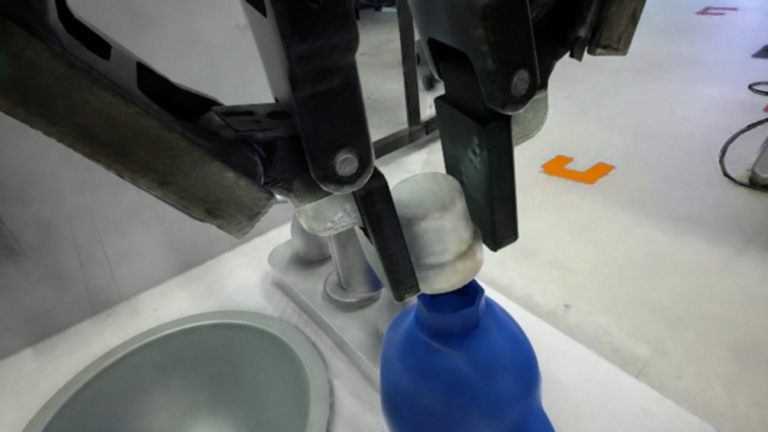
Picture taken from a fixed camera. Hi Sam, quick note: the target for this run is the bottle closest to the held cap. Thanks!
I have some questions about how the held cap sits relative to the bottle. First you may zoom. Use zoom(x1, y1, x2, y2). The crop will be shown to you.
zoom(330, 130, 570, 370)
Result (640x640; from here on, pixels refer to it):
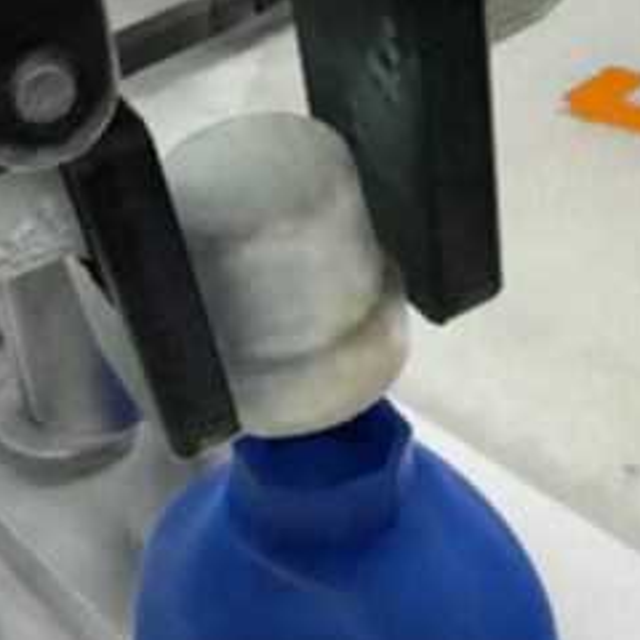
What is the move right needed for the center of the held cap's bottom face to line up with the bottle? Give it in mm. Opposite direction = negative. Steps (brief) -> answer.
Bottom at (290, 348), bottle at (320, 433)
Gap along the axis ≈ 13.9 mm
Pushed straight on, it lands at (299, 448)
Its miss has a component of 22.6 px left
Scale that way ≈ 9.19 px/mm
Offset = 22.6 / 9.19 = 2.5 mm
So: 2.5
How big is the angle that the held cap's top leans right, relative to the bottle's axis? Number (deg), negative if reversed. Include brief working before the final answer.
Bottom at (290, 348)
20 mm back along its center line: (256, 198)
If it were straight, that would be at (276, 183)
The difference has a component of 21.3 px left
At about 10.63 px/mm, that's 21.3 / 10.63 = 2.0 mm
Its top leans asin(2.0 / 20) = 6° that way, so its bottom points right
So: -6
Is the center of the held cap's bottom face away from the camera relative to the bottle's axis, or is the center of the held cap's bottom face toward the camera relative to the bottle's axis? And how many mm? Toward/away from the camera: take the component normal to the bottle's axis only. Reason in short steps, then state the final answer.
Bottom at (290, 348), bottle at (320, 433)
Gap along the axis ≈ 13.9 mm
Pushed straight on, it lands at (299, 448)
Its miss has a component of 13.2 px toward the camera
Scale that way ≈ 6.27 px/mm
Offset = 13.2 / 6.27 = 2.1 mm
So: Toward, 2.1 mm
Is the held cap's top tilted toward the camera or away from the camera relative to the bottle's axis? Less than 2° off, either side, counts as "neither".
Toward
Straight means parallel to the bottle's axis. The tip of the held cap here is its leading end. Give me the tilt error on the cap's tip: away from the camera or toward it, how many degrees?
Away from the camera, 6°
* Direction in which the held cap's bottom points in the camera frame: [0.23, 0.76, 0.61]
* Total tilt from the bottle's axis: 8°
